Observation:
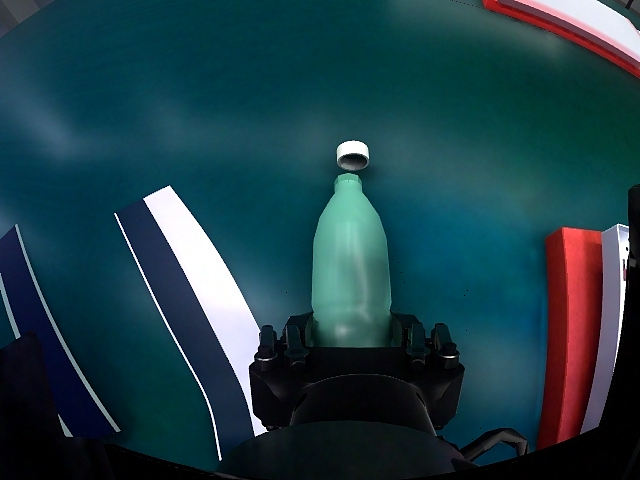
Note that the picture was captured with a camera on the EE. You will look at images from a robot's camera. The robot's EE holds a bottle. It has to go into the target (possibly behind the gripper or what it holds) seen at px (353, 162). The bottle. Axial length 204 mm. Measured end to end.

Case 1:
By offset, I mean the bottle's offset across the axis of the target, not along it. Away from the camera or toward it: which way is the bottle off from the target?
away

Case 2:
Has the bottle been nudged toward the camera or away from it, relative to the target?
Away from it

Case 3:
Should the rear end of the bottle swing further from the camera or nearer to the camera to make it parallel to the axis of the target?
further
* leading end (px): (347, 181)
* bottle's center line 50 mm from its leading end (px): (349, 227)
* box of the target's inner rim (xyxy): [339, 154, 367, 169]
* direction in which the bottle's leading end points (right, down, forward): [0.02, -0.88, 0.47]
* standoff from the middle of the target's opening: 0.0184 m
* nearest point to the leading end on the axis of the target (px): (354, 178)
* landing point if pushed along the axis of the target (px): (347, 165)
